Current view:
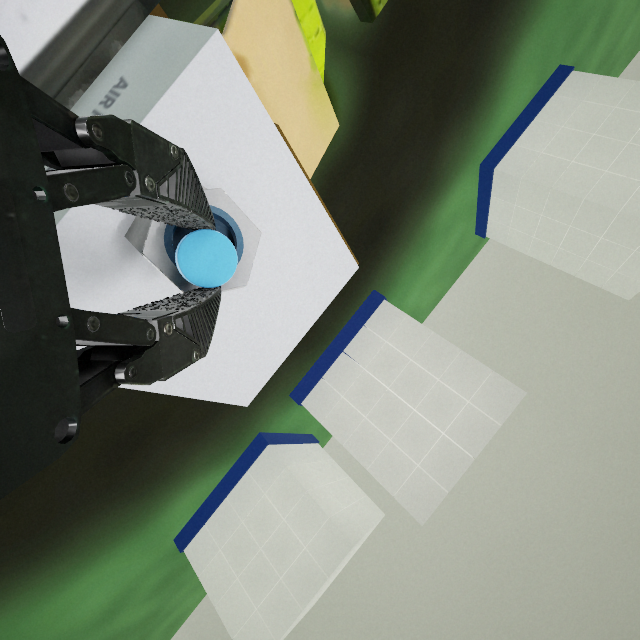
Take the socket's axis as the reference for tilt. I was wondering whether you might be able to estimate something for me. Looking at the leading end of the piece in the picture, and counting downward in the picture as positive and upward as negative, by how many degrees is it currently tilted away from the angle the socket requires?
-9°

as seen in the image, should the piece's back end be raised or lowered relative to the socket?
it should be raised.

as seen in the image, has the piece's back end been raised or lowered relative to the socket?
it's been lowered.

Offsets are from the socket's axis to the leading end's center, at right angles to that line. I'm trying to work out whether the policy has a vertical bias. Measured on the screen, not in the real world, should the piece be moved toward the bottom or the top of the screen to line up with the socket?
Top
